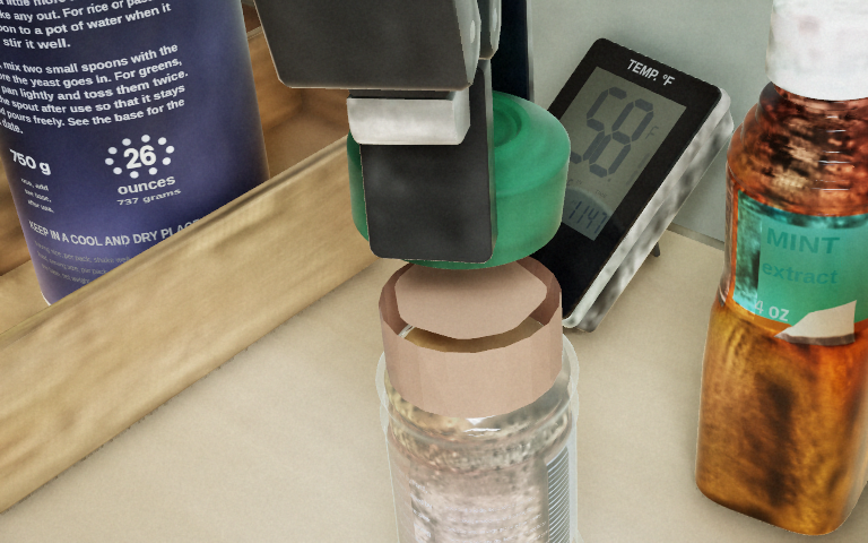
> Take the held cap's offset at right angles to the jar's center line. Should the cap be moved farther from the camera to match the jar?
No

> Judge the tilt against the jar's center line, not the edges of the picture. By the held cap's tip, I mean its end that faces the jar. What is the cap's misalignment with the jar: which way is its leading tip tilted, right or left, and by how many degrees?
Left, 5 degrees

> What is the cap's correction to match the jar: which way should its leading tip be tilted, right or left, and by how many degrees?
Right, 5 degrees

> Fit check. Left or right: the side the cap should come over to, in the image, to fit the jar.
Right

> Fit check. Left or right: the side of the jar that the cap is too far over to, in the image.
Left
